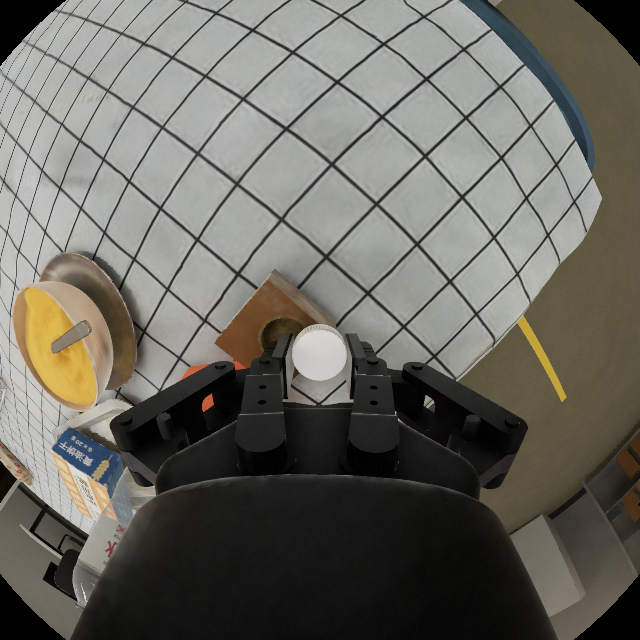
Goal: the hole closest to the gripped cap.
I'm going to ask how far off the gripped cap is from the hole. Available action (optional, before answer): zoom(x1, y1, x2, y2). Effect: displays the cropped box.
zoom(250, 210, 440, 400)
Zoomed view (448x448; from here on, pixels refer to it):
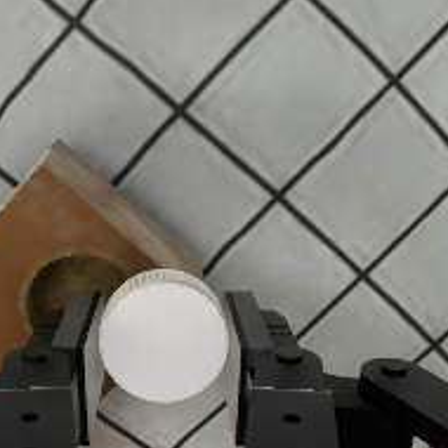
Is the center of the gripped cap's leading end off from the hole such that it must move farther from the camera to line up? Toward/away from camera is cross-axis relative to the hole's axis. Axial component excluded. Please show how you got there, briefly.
Leading end at (163, 327), hole at (83, 308)
Gap along the axis ≈ 14.8 mm
Pushed straight in, it lands at (164, 300)
Its miss has a component of 19.2 px closer to the camera
Scale that way ≈ 3.41 px/mm
Offset = 19.2 / 3.41 = 5.6 mm
=> Yes
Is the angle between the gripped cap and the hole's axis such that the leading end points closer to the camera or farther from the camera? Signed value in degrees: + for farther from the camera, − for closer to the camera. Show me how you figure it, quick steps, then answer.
Leading end at (163, 327)
10 mm back along its center line: (163, 341)
If it were straight, that would be at (163, 349)
The difference has a component of 7.7 px closer to the camera
At about 3.82 px/mm, that's 7.7 / 3.82 = 2.0 mm
Its back end leans asin(2.0 / 10) = 12° that way, so its leading end points farther from the camera
=> +12
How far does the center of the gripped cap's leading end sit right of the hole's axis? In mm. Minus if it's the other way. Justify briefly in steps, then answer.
Leading end at (163, 327), hole at (83, 308)
Gap along the axis ≈ 14.8 mm
Pushed straight in, it lands at (164, 300)
Its miss has a component of 78.6 px right
Scale that way ≈ 3.84 px/mm
Offset = 78.6 / 3.84 = 20.5 mm
=> +20.5
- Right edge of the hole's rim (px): (141, 316)
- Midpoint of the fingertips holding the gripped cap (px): (163, 338)
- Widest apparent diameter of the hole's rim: 117 px
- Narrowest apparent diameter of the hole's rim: 102 px
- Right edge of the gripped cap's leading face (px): (223, 335)
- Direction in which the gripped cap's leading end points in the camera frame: [0.00, -0.20, 0.98]
